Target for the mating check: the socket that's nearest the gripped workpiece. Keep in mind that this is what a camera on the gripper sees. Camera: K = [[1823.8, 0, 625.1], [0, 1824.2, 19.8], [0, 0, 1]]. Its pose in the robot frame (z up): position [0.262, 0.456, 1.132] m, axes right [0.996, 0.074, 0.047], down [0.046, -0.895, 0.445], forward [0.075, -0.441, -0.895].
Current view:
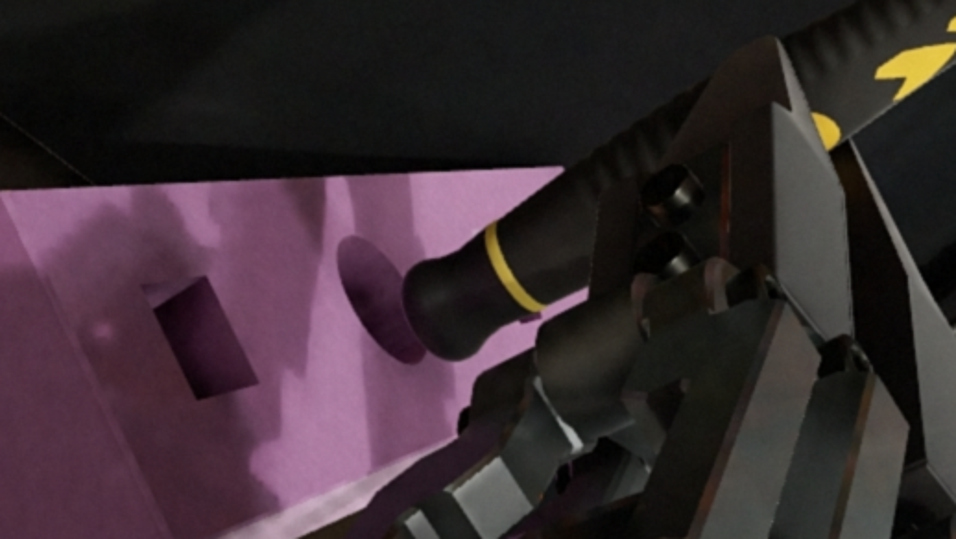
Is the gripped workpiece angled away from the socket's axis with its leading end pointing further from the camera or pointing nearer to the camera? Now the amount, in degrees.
Further, 1°

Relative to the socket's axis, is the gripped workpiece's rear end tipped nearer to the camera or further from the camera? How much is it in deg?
Nearer, 1°

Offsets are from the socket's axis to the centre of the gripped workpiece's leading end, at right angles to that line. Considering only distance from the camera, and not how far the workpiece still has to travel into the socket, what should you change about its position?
Move it farther from the camera

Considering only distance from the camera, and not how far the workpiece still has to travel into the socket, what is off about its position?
It is too close to the camera

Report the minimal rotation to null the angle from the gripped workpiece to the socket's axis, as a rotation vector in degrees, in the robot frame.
[-1, 1, 0]

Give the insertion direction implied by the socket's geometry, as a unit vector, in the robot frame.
[-0.78, -0.62, 0.00]

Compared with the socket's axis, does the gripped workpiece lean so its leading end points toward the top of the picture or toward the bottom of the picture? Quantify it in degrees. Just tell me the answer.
0°

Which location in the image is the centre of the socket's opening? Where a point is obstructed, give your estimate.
(382, 299)

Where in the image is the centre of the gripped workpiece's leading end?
(423, 322)

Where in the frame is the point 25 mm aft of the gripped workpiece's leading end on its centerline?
(593, 220)

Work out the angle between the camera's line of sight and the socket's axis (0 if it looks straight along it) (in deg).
67°

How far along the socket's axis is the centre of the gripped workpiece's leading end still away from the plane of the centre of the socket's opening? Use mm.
5.0 mm

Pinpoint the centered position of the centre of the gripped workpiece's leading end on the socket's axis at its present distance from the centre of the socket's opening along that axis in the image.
(414, 279)

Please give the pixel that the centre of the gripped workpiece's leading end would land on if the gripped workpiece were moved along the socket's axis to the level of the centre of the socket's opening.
(390, 342)

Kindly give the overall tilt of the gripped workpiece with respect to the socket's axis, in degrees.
1°
